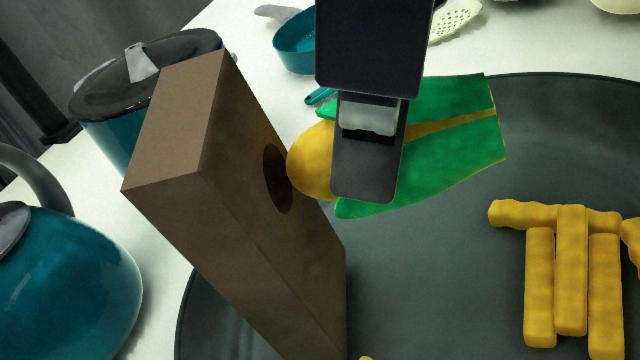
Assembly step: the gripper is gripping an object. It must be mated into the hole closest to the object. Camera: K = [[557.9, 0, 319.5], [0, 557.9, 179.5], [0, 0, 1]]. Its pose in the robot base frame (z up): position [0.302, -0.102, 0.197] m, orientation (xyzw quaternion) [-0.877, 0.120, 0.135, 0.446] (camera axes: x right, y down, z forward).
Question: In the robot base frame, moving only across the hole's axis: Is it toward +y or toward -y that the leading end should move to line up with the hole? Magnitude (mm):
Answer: -y, 3.6 mm
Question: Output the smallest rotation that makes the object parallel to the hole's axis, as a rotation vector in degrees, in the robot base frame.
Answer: [0, 3, -2]
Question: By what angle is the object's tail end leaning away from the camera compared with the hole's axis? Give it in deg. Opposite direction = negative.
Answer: +0.4
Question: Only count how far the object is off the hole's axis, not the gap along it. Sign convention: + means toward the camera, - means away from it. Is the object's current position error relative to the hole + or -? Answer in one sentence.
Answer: The error is -.
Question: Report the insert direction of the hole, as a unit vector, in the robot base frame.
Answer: [-0.98, 0.18, 0.00]
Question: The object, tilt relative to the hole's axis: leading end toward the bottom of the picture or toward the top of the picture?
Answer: Down
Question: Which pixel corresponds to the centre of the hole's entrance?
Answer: [278, 178]
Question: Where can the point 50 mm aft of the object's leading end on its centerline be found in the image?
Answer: [415, 134]
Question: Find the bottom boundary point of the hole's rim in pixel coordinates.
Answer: [287, 214]
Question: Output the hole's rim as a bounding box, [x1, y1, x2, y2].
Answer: [262, 143, 292, 214]
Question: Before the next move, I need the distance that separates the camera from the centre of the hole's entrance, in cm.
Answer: 21.0 cm
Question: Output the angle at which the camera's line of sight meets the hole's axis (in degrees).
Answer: 69.9°
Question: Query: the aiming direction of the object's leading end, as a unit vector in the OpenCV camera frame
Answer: [-0.92, 0.28, 0.27]
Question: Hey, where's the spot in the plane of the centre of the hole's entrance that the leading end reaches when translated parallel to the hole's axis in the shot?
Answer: [281, 175]
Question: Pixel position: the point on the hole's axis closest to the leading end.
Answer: [285, 176]
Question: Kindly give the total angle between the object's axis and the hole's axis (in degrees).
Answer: 3.5°
